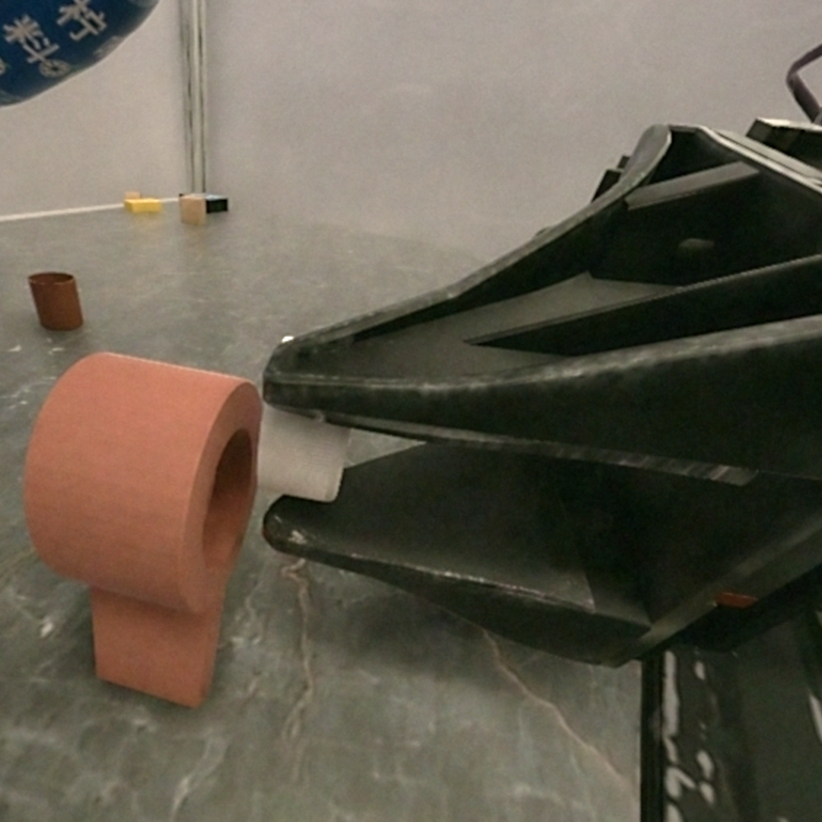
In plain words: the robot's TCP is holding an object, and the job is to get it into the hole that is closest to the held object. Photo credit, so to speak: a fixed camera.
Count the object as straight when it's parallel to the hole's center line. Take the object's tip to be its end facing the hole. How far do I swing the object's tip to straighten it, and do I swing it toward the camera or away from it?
3.2°, away from the camera

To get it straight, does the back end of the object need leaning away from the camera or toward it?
Toward the camera

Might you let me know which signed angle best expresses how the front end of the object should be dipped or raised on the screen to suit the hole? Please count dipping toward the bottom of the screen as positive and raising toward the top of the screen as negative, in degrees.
-1.8°

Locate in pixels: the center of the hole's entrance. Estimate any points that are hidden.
(230, 501)

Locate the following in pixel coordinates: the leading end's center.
(274, 417)

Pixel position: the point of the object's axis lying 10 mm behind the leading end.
(322, 425)

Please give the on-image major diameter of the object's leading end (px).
155

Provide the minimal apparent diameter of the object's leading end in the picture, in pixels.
22

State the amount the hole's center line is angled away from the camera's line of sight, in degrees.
75.0

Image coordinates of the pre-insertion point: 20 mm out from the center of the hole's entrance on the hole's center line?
(319, 522)

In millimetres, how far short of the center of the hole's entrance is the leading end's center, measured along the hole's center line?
6.0 mm

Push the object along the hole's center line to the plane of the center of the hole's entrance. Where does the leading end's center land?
(247, 411)

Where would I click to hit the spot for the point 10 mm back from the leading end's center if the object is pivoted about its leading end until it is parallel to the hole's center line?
(321, 426)
